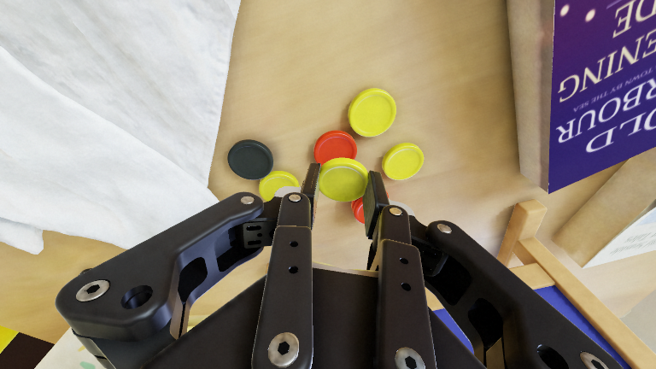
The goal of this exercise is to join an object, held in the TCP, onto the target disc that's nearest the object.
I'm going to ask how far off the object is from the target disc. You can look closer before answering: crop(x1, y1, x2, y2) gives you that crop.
crop(270, 120, 370, 220)
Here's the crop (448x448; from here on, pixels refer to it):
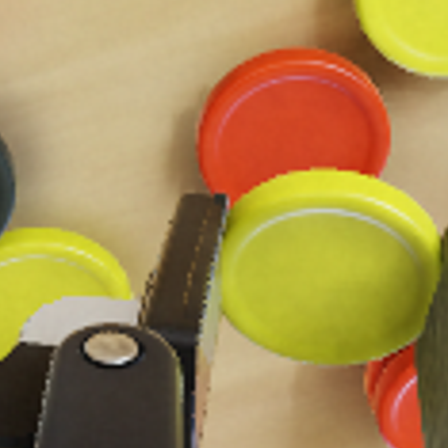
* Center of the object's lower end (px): (327,260)
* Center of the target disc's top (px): (294,150)
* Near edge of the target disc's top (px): (272,63)
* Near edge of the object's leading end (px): (303,167)
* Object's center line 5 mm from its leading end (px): (325,284)
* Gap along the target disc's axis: 31 mm
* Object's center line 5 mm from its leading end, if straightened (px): (333,281)
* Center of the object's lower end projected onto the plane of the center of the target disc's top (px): (299,149)
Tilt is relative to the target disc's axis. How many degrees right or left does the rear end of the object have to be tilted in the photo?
12° right.
